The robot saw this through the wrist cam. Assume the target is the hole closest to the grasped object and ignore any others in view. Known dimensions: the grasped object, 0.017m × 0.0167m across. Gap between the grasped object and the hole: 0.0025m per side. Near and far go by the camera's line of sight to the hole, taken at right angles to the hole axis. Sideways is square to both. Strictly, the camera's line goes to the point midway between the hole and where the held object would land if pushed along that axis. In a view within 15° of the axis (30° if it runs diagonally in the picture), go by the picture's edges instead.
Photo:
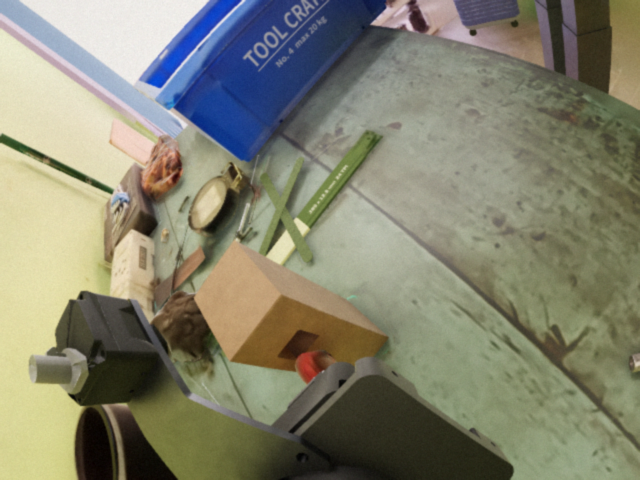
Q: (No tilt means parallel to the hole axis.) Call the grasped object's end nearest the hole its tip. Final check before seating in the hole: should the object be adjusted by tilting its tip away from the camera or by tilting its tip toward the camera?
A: It should be adjusted by tilting its tip 9° away from the camera.
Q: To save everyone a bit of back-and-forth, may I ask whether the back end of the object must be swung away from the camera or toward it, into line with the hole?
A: Toward
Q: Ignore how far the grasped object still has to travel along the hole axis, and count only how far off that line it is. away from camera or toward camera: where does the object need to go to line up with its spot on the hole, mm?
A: toward camera, 6.5 mm
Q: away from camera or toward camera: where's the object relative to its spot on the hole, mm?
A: away from camera, 6.5 mm
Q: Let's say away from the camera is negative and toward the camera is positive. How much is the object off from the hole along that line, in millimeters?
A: -6.5 mm
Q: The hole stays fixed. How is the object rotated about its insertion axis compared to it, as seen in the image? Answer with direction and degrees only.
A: counterclockwise 12 degrees
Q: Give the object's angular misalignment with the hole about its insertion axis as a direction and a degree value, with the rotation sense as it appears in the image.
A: anticlockwise 12 deg
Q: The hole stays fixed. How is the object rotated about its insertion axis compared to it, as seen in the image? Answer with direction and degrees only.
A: counterclockwise 12 degrees
